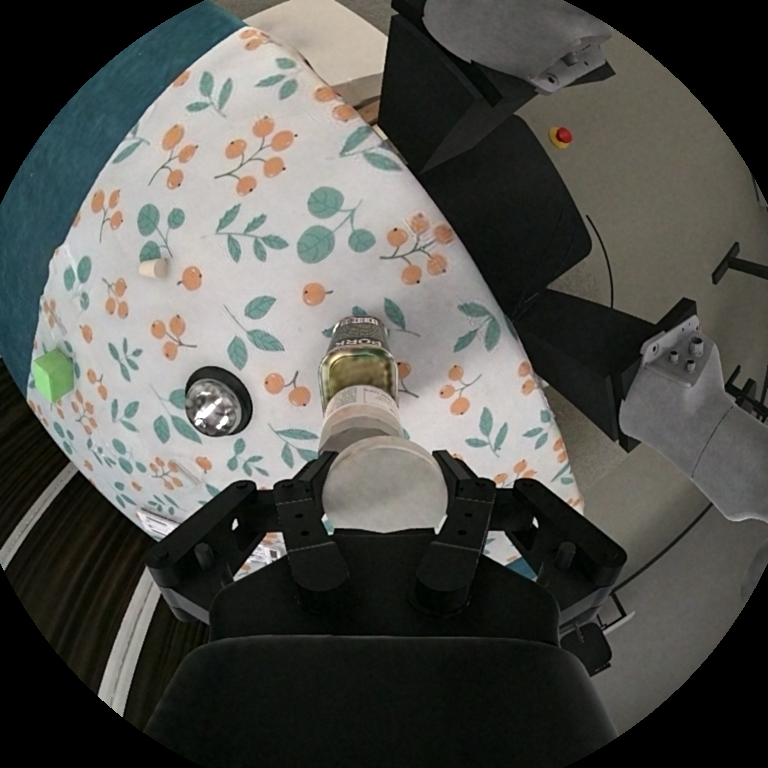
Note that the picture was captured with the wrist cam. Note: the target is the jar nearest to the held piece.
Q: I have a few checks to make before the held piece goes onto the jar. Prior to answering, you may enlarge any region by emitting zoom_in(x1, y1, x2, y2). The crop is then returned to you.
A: zoom_in(260, 340, 500, 580)
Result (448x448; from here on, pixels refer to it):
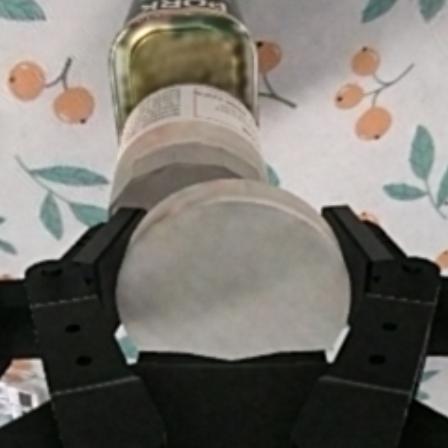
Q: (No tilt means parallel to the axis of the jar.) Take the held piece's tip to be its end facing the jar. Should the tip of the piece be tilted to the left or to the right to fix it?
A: The tip should be tilted to the left.
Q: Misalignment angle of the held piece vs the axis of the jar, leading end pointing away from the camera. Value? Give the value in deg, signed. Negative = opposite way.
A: 15
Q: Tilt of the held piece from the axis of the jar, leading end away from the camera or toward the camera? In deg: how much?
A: Away, 15 degrees
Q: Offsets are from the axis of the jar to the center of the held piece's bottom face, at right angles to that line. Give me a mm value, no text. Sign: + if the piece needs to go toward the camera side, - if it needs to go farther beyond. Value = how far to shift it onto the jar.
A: -2.2
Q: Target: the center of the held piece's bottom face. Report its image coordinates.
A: [233, 280]
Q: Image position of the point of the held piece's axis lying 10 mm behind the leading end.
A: [233, 301]
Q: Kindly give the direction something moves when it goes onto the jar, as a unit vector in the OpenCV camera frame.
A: [-0.06, -0.42, 0.90]
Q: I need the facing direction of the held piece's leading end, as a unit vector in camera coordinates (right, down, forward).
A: [0.01, -0.17, 0.99]
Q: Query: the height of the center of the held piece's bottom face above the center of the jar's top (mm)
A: 21.7 mm
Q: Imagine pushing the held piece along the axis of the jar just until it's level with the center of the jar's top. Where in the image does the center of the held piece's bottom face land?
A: [228, 225]
